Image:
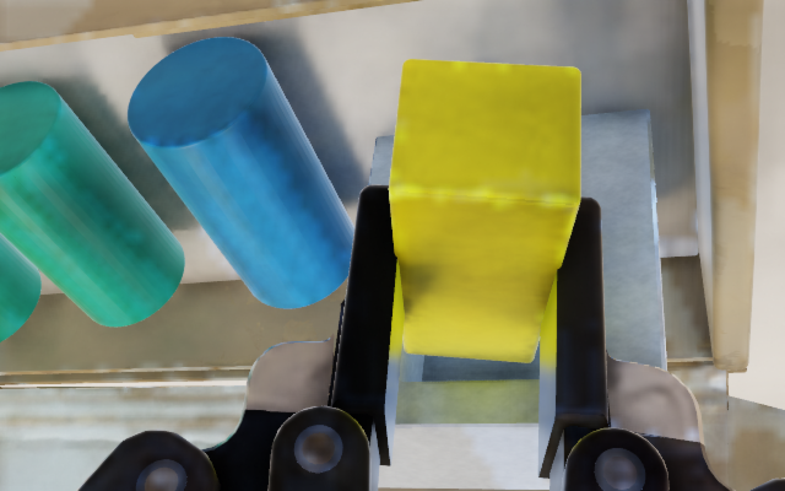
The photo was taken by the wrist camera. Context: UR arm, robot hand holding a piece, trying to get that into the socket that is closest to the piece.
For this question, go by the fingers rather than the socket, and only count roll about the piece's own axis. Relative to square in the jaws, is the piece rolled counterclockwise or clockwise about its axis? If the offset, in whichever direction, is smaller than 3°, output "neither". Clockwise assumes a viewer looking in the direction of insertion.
neither

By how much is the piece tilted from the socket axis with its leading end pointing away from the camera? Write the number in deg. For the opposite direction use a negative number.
13.4

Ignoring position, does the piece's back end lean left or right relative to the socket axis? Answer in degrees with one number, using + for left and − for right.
-10.0

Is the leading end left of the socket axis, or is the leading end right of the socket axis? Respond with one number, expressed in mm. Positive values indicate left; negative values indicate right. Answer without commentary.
0

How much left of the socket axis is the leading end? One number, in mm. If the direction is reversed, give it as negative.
0

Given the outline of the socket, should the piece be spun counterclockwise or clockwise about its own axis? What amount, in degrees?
counterclockwise, 0.3°

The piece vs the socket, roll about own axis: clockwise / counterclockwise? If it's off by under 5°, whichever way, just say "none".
none

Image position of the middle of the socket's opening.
(475, 319)

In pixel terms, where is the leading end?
(471, 306)

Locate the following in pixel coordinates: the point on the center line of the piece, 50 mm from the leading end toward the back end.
(484, 167)

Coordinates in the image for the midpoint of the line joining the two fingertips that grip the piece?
(478, 225)

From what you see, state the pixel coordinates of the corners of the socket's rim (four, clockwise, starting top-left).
(411, 267), (551, 259), (549, 379), (397, 382)

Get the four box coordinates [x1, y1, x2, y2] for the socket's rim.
[397, 259, 551, 382]

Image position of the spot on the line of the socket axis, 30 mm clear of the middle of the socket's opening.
(439, 227)

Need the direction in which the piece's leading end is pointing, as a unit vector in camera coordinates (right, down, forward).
[0.04, 0.44, 0.90]

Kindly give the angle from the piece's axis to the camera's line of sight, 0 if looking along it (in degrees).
22.4°

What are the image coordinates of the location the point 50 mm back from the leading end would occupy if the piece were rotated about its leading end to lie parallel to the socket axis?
(399, 126)

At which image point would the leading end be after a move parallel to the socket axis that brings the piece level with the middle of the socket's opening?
(475, 318)

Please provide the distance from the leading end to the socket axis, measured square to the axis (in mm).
0 mm
